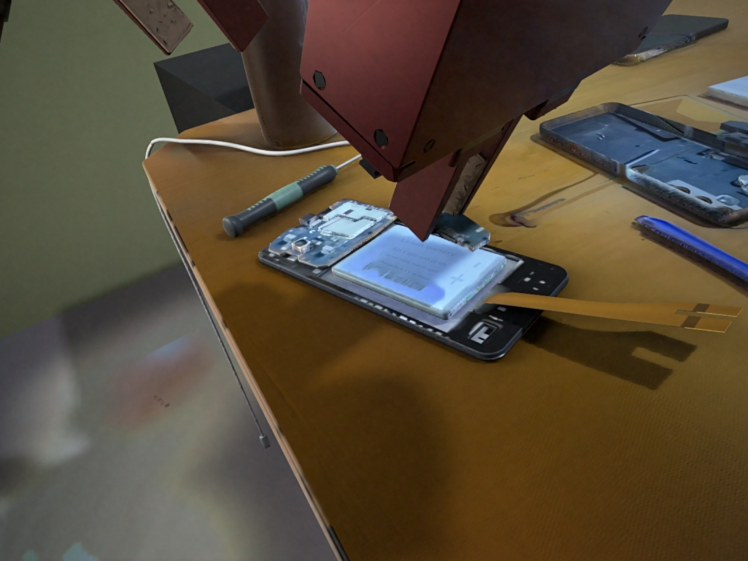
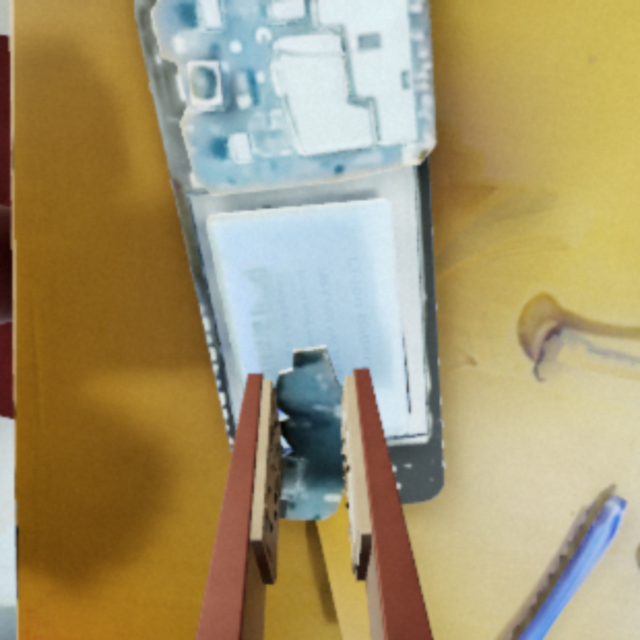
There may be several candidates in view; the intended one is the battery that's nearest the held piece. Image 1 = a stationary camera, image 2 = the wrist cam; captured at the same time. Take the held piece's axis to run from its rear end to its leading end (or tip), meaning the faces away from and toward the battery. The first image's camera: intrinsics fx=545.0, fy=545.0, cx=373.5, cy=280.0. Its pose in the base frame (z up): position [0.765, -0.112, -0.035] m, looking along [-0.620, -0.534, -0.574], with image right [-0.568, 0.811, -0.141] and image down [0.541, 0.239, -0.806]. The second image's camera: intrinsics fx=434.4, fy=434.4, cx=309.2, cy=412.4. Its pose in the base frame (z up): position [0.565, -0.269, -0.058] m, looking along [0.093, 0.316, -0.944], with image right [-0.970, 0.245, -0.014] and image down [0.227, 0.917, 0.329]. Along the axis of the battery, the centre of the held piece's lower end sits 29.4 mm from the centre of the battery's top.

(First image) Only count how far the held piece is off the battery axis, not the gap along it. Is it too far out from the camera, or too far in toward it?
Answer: Too far in toward the camera, 16.6 mm.

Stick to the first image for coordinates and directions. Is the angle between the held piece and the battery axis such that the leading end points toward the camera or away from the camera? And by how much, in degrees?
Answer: away, 1°
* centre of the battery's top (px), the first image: (416, 262)
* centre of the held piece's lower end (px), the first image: (444, 226)
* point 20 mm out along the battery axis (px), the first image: (412, 229)
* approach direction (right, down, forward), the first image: [0.14, 0.81, 0.57]
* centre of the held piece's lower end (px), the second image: (315, 437)
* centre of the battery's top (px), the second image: (315, 333)
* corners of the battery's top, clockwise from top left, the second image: (202, 215), (392, 184), (411, 434), (253, 455)
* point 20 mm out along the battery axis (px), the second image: (315, 345)
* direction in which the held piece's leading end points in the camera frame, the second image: [0.01, -0.35, 0.94]
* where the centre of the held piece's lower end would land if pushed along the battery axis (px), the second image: (315, 403)
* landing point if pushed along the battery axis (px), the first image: (448, 277)
